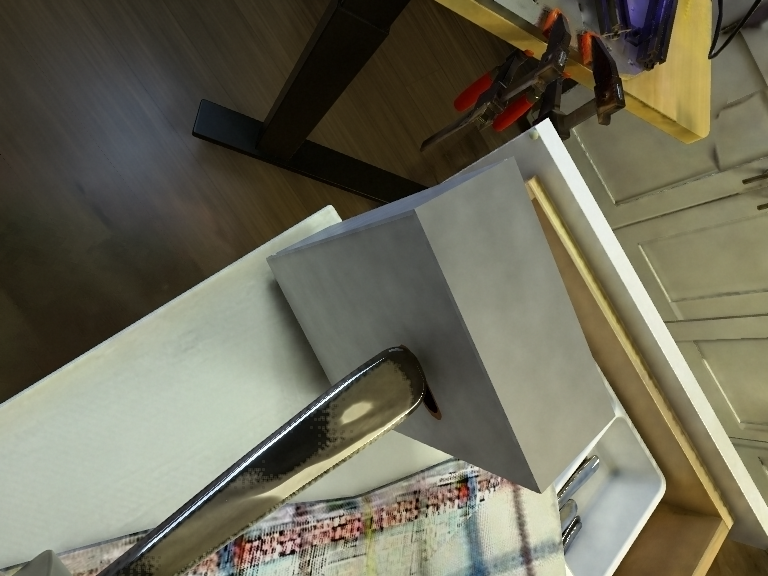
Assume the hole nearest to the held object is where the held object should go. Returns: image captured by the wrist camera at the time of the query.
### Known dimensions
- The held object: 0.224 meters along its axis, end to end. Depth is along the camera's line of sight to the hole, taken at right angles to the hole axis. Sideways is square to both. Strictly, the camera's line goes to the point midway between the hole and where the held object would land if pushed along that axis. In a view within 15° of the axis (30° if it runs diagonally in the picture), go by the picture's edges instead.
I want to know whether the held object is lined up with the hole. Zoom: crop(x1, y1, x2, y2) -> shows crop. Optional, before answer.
crop(210, 206, 580, 576)
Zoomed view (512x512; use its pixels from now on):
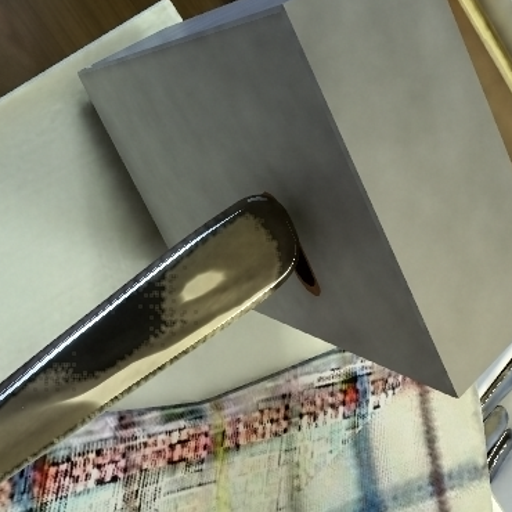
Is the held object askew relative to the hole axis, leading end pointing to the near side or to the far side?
far side
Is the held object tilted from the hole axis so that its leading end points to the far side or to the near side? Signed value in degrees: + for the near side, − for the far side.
-3
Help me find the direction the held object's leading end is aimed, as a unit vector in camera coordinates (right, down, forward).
[0.75, -0.45, 0.49]
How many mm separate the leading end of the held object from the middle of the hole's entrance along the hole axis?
1 mm
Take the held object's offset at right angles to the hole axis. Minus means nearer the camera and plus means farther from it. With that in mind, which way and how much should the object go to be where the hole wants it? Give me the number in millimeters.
+9 mm
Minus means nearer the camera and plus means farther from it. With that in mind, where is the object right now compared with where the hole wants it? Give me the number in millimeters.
-9 mm
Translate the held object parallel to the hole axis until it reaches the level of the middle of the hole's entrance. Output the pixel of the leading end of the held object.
(294, 218)
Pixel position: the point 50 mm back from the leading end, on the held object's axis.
(71, 382)
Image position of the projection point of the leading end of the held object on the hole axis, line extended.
(286, 247)
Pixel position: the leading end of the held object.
(290, 221)
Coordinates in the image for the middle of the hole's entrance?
(290, 244)
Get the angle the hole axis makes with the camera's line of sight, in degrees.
66°
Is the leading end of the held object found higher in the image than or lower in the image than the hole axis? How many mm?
higher, 4 mm
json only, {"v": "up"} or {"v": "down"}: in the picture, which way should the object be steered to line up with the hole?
{"v": "down"}
